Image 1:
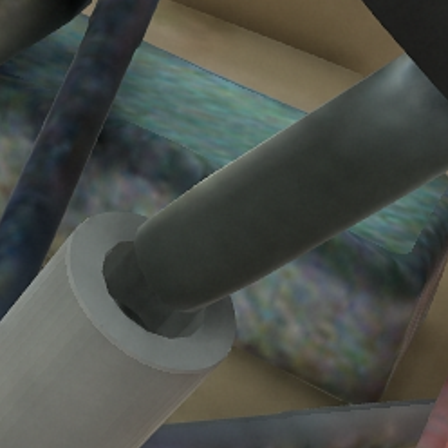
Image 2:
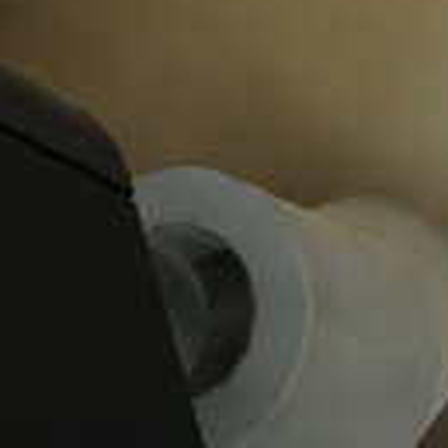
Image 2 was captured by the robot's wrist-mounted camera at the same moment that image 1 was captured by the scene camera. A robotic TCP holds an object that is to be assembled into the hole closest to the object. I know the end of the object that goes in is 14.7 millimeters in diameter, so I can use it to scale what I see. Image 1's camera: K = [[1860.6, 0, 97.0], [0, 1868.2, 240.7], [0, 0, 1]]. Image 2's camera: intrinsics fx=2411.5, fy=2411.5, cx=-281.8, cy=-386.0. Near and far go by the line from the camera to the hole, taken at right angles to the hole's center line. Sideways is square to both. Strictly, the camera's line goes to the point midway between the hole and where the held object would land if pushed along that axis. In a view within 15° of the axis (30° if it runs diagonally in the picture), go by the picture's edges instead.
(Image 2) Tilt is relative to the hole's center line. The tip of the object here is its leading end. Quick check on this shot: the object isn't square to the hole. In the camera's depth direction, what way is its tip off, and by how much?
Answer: Toward the camera, 15°
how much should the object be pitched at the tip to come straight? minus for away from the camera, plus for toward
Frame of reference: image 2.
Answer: -15°
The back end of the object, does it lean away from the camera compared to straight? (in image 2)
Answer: Yes
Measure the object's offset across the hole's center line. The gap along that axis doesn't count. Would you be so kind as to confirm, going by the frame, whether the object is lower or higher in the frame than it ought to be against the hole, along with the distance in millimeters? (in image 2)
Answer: Lower, 2 mm
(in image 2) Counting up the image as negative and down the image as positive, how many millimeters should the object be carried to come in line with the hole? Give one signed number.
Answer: -2 mm
